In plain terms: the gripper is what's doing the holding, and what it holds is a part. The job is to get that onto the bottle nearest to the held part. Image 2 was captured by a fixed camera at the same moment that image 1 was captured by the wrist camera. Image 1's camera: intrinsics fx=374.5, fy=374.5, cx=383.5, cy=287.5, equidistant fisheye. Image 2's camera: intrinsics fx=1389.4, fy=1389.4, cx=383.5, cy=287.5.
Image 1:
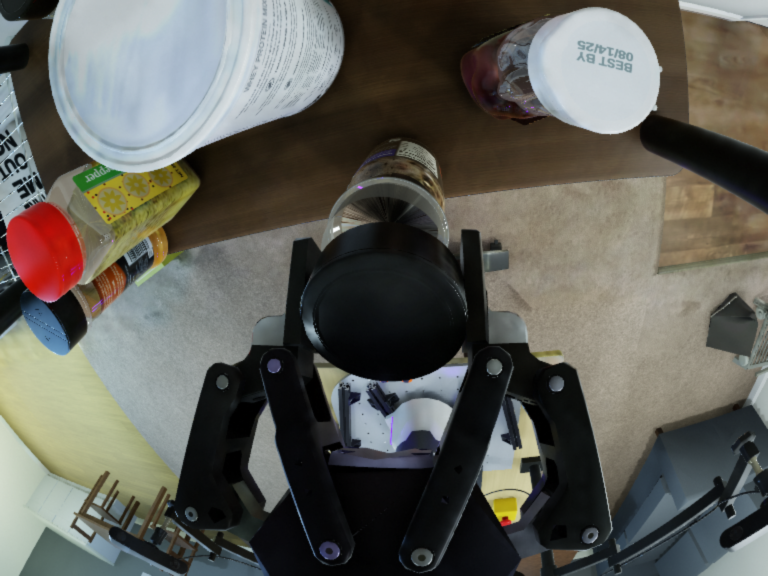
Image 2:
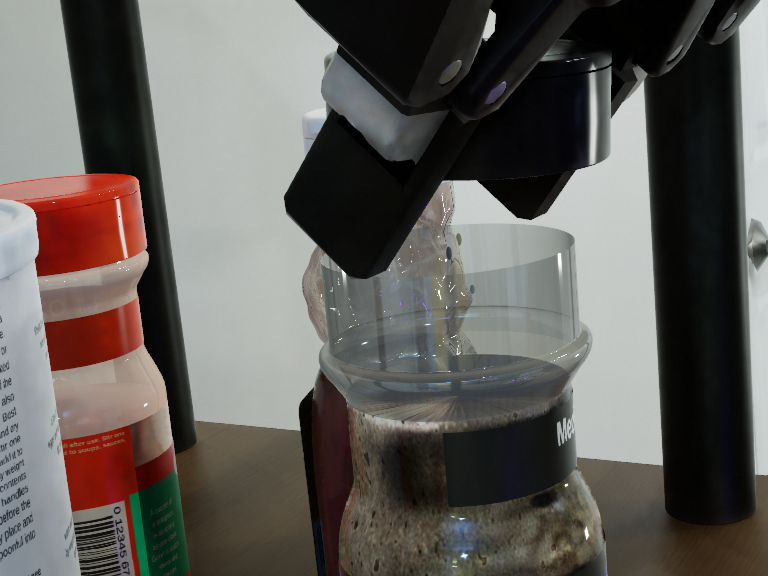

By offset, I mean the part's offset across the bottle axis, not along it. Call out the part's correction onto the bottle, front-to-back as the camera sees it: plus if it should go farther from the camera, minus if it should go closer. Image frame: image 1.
-3.1 mm
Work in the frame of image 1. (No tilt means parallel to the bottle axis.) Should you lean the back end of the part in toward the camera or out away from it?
toward
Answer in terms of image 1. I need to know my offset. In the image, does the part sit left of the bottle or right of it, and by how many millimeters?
Right of it, 4.3 mm
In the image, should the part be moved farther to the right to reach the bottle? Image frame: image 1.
No
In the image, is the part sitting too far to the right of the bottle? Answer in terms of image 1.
Yes
